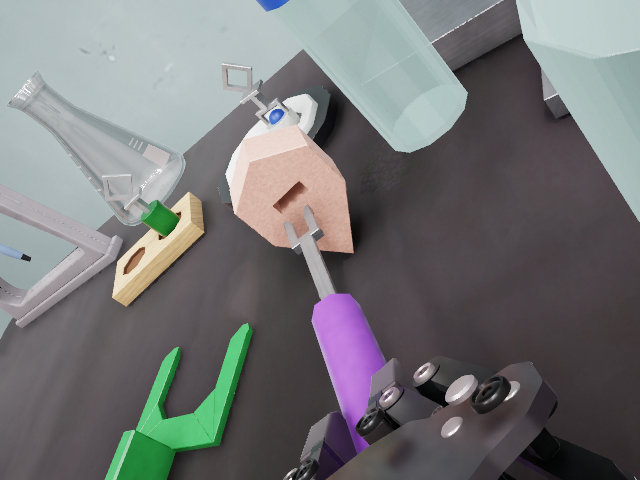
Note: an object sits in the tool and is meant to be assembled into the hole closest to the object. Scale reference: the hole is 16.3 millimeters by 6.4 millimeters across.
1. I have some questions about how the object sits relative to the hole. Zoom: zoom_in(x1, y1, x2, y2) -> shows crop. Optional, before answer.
zoom_in(240, 170, 380, 310)
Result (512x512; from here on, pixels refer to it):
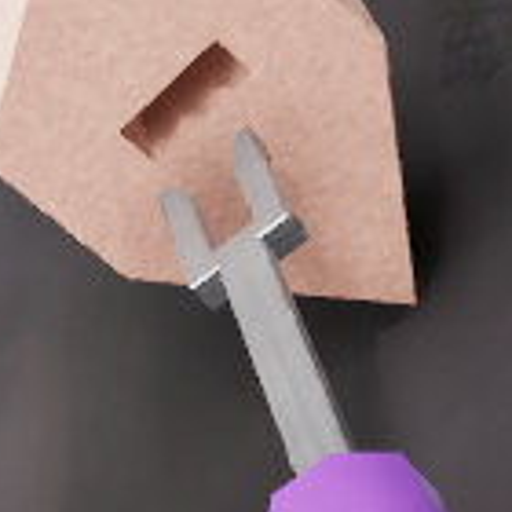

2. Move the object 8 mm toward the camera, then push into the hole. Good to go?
No. Turn the object 6° counterclockwise, as seen from its back end. Then make that move, and slide it straight in.

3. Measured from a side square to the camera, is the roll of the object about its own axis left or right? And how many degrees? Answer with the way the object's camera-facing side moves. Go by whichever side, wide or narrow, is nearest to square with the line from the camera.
Left, 18°
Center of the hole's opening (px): (184, 101)
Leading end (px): (211, 170)
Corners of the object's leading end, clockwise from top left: (155, 194), (247, 123), (267, 145), (176, 215)
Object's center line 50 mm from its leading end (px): (305, 404)
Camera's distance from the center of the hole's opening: 25.3 cm
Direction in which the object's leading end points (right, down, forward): [-0.22, -0.51, 0.83]
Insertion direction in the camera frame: [-0.22, -0.50, 0.84]

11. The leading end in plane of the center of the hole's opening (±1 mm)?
No
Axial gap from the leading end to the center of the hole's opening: 3 mm
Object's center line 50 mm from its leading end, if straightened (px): (303, 401)
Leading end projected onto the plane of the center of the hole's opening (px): (207, 158)
